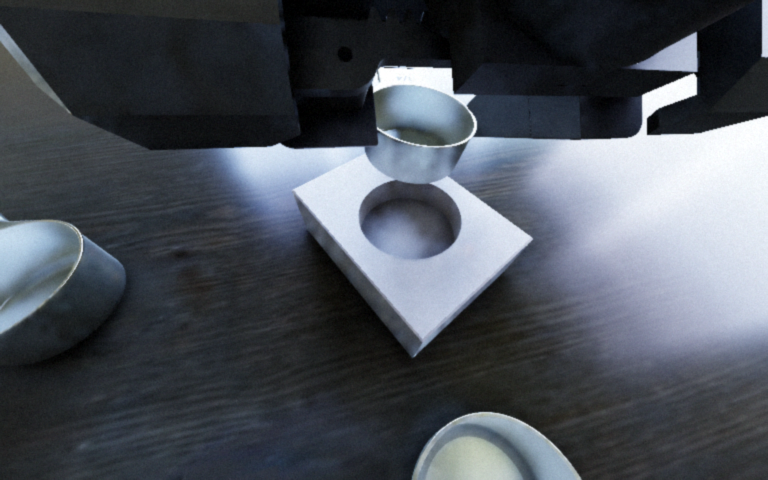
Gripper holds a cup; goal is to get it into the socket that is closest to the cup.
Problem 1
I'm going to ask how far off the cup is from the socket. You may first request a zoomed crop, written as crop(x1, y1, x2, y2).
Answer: crop(280, 80, 520, 320)
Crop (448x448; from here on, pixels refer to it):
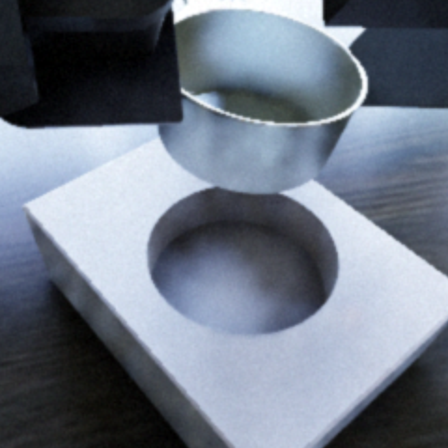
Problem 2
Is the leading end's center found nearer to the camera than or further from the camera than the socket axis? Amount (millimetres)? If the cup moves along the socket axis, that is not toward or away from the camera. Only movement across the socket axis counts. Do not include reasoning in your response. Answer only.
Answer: Further, 35.0 mm
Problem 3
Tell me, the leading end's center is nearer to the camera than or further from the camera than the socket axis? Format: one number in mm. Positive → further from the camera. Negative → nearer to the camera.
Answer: 35.0
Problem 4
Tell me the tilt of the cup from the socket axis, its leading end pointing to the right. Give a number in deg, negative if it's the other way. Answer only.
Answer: -6
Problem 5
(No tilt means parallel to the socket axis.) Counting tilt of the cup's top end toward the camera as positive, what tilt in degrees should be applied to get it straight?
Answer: 2°
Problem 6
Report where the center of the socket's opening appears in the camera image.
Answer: (242,251)
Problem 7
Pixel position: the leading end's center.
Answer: (242,137)
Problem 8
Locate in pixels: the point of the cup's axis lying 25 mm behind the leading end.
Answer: (261,61)
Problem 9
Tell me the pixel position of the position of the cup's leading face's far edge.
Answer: (249,91)
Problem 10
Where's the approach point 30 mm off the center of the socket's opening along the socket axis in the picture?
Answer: (254,174)
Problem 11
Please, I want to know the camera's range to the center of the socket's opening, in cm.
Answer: 14.5 cm
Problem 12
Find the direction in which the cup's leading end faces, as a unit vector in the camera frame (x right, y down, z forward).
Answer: [-0.12, 0.57, 0.81]
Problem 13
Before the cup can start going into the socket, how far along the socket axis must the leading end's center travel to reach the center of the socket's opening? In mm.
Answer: 14.0 mm
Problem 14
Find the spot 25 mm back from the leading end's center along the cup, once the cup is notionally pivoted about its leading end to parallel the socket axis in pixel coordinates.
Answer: (252,61)
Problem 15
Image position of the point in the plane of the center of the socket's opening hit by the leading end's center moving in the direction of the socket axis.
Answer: (238,171)
